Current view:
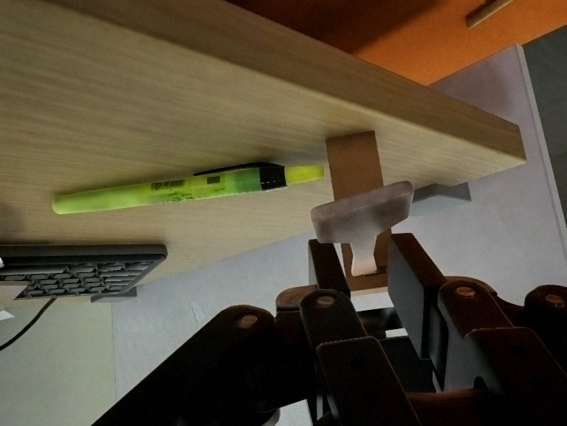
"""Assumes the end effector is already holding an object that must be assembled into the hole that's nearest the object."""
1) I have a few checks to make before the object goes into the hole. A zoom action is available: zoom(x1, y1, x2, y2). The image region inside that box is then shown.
zoom(310, 220, 410, 320)
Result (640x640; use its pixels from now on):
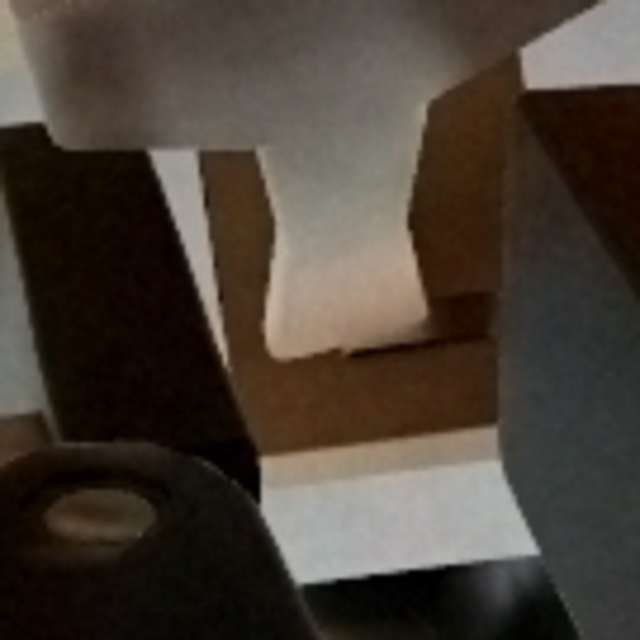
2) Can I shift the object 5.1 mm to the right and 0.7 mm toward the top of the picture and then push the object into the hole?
No. Turn the object 8° clockwise, as seen from its rear end. Then make that move, and guide it straight in.
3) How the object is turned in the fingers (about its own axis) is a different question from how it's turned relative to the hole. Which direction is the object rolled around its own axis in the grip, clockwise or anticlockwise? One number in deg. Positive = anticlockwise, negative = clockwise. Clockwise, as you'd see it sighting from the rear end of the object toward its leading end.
11
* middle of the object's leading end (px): [345, 324]
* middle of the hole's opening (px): [417, 324]
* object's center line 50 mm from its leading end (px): [341, 242]
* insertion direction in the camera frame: [0.17, 0.20, 0.96]
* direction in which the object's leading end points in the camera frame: [0.15, 0.20, 0.97]
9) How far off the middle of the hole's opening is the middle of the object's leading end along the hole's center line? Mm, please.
Can't tell exactly when looking along the axis: probably 4 to 32 mm. A look from the side would settle it.
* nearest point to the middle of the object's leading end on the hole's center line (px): [416, 313]
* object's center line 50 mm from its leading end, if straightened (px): [322, 239]
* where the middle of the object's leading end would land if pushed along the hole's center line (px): [348, 335]
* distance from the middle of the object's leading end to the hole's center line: 5.2 mm
